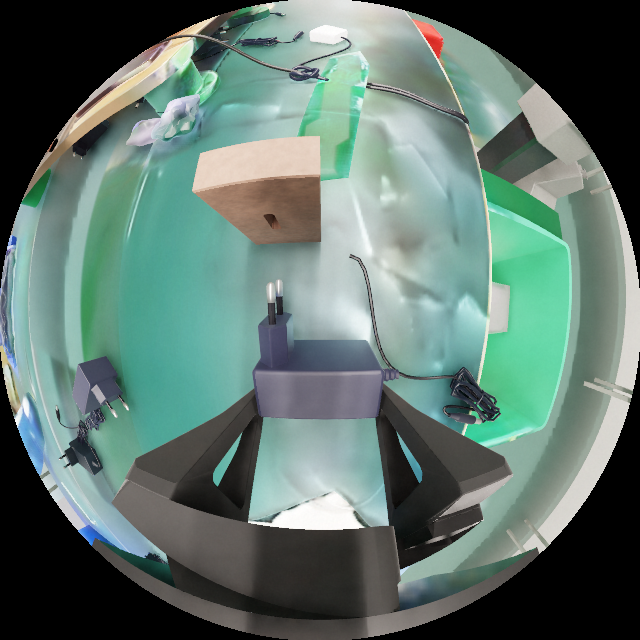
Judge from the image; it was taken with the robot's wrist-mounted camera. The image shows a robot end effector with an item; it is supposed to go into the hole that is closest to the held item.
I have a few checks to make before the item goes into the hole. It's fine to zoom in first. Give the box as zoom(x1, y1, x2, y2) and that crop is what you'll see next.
zoom(100, 180, 420, 500)
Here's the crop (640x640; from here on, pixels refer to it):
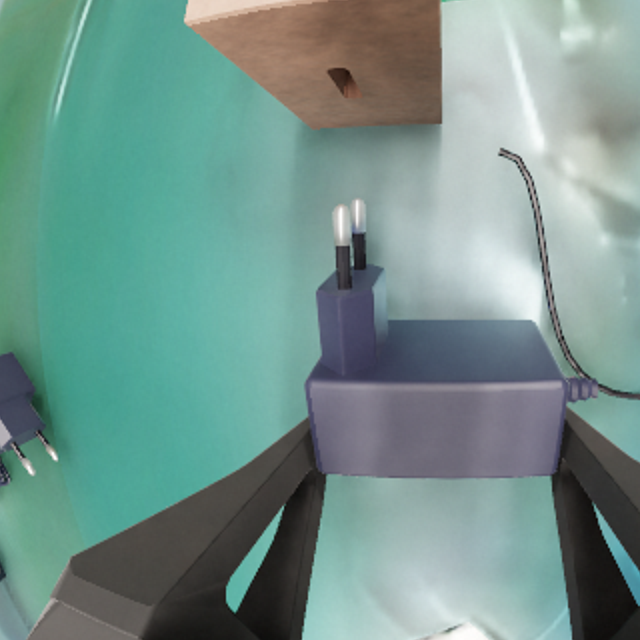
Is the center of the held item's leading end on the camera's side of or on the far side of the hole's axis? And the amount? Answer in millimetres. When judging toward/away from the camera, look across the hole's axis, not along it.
4.6 mm to the camera's side
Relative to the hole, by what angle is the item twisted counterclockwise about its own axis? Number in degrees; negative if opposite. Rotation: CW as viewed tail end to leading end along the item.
0.3
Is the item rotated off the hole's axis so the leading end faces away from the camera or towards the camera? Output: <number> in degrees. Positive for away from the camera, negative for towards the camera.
-9.9
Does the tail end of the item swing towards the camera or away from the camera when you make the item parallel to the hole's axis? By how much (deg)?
9.9° towards
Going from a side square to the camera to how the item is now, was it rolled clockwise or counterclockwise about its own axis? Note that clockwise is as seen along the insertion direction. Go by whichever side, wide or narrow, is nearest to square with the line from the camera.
Counterclockwise
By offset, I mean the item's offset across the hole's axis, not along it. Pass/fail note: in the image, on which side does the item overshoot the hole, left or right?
Right
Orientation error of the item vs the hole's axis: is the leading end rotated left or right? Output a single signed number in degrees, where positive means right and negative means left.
-1.8
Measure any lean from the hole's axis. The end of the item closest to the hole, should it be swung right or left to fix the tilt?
It should be swung right.
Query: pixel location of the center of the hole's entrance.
(346, 84)
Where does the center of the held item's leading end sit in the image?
(350, 201)
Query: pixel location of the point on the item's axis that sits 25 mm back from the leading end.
(354, 300)
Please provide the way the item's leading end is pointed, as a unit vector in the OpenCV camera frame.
[0.00, -0.97, -0.26]
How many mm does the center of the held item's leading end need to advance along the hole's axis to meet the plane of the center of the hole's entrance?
31.4 mm
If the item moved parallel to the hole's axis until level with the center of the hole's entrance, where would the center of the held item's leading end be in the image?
(352, 78)
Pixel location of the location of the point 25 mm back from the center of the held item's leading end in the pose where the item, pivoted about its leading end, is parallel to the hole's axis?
(351, 304)
